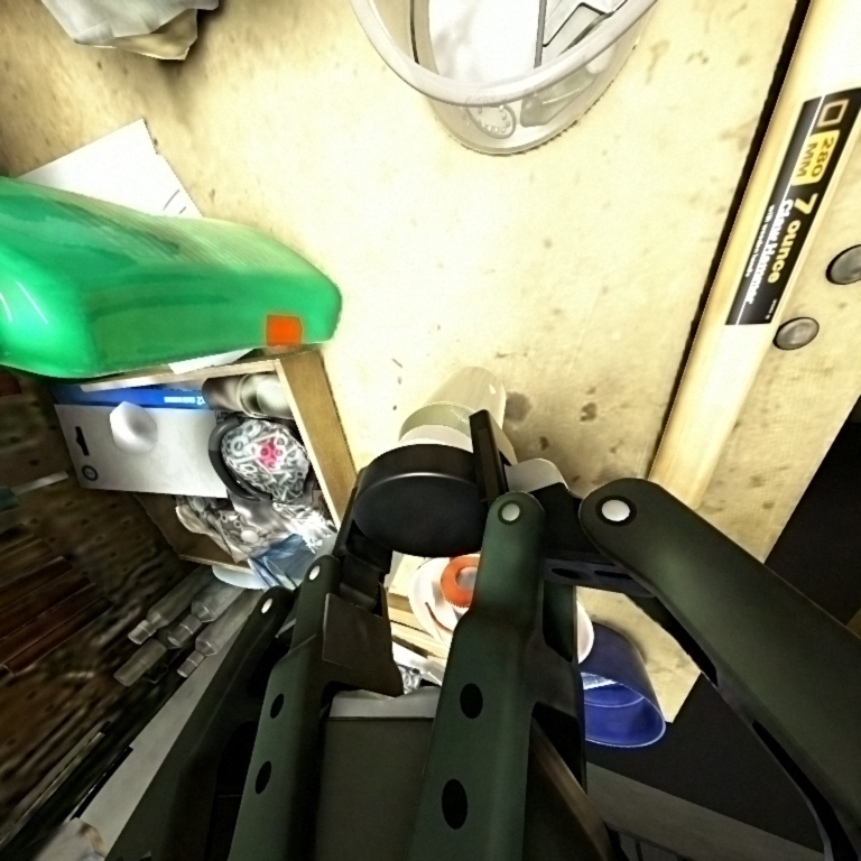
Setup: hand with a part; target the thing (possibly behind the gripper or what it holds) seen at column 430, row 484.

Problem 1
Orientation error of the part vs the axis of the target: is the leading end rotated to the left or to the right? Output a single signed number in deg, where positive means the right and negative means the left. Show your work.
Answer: Leading end at (431, 494)
10 mm back along its center line: (430, 520)
If it were straight, that would be at (422, 514)
The difference has a component of 9.1 px to the right
At about 3.14 px/mm, that's 9.1 / 3.14 = 2.9 mm
Its tail end leans asin(2.9 / 10) = 17° that way, so its leading end points to the left
Final answer: -17

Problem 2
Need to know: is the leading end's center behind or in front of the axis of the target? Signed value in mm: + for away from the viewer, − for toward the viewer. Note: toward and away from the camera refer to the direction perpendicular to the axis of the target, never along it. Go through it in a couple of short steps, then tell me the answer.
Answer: Leading end at (431, 494), target at (430, 484)
Gap along the axis ≈ 9.3 mm
Pushed straight on, it lands at (438, 479)
Its miss has a component of 8.5 px toward the viewer
Scale that way ≈ 2.02 px/mm
Offset = 8.5 / 2.02 = 4.2 mm
Final answer: -4.2

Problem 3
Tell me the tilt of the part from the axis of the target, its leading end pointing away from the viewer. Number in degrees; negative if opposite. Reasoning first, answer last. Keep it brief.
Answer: Leading end at (431, 494)
10 mm back along its center line: (430, 520)
If it were straight, that would be at (422, 514)
The difference has a component of 3.5 px away from the viewer
At about 2.21 px/mm, that's 3.5 / 2.21 = 1.6 mm
Its tail end leans asin(1.6 / 10) = 9° that way, so its leading end points toward the viewer
Final answer: -9

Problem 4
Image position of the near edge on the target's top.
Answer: (449, 443)

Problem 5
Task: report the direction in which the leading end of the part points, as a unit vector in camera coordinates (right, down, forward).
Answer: [0.06, -0.66, 0.75]

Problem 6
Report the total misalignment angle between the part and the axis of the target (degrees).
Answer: 19 degrees
